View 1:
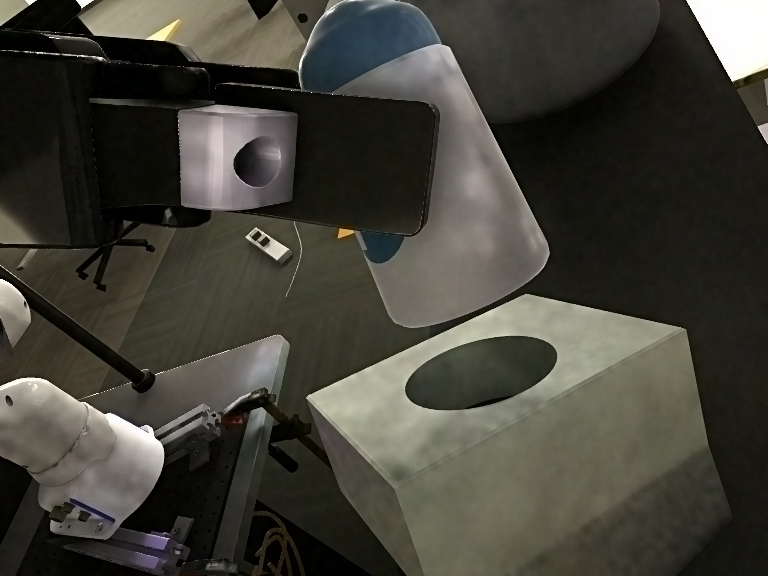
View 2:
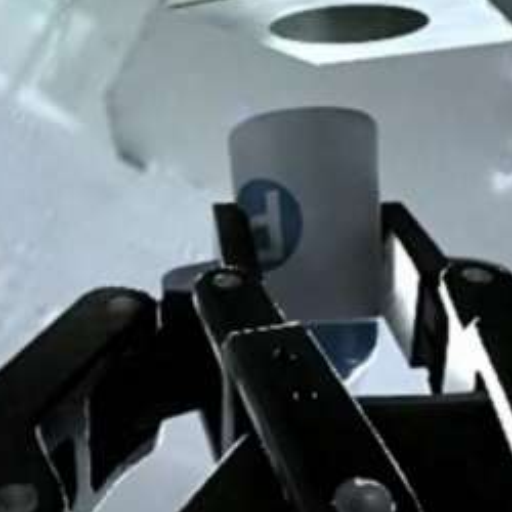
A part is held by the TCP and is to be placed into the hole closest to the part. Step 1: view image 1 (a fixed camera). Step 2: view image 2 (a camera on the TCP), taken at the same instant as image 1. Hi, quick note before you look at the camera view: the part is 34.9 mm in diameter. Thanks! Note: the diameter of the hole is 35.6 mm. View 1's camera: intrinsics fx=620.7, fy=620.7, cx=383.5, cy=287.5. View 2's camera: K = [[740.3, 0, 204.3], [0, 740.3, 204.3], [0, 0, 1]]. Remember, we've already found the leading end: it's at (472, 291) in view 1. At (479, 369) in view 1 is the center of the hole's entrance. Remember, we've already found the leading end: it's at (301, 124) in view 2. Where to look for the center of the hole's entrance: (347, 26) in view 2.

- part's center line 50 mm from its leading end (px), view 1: (366, 59)
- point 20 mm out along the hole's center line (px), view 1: (455, 289)
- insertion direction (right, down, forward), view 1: [0.30, 0.92, 0.25]
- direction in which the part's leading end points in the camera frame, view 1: [0.43, 0.89, 0.18]
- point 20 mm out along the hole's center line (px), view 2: (348, 114)
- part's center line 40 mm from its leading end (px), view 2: (312, 297)
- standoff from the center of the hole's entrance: 21.9 mm
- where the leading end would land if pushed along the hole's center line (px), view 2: (300, 31)
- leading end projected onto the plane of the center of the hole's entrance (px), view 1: (498, 385)
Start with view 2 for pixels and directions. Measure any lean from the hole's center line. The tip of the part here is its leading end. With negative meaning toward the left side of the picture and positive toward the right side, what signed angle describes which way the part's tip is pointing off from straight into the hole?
-4°
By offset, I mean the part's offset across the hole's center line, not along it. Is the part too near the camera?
No
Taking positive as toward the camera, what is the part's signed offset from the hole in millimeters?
-2.8 mm
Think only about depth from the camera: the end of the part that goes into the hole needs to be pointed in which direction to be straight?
Toward the camera
